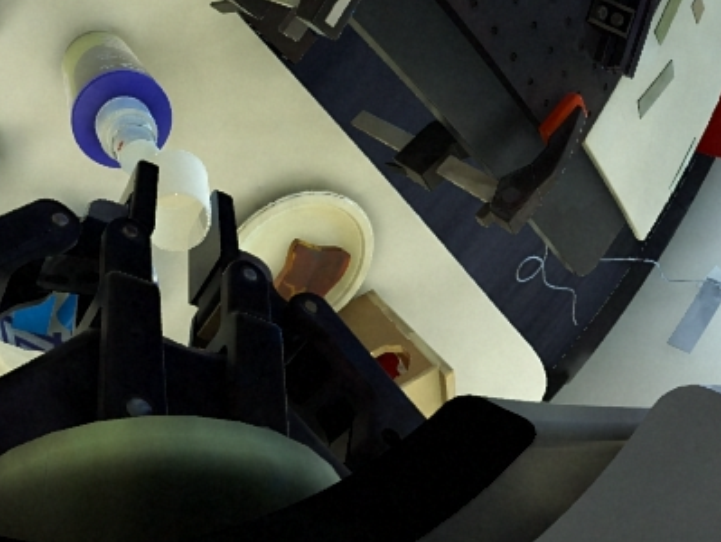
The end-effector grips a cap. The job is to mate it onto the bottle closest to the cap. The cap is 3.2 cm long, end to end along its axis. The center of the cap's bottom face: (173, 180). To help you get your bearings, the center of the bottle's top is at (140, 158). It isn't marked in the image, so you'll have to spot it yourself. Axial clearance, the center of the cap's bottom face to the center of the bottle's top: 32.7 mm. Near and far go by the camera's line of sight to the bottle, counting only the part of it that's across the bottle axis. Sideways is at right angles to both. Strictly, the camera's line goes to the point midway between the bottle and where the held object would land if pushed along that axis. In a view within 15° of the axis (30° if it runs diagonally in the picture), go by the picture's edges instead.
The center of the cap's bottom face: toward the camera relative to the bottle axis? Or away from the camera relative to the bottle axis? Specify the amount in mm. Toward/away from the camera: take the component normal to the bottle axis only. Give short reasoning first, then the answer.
Leading end at (173, 180), bottle at (140, 158)
Gap along the axis ≈ 32.7 mm
Pushed straight on, it lands at (156, 149)
Its miss has a component of 1.7 px toward the camera
Scale that way ≈ 2.24 px/mm
Offset = 1.7 / 2.24 = 0.8 mm
Answer: toward, 0.8 mm
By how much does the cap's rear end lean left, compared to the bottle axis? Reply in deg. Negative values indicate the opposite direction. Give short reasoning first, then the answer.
Leading end at (173, 180)
30 mm back along its center line: (176, 221)
If it were straight, that would be at (194, 217)
The difference has a component of 17.4 px left
At about 3.2 px/mm, that's 17.4 / 3.2 = 5.4 mm
Its rear end leans asin(5.4 / 30) = 10° that way, so its leading end points right
Answer: 10
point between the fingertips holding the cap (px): (175, 197)
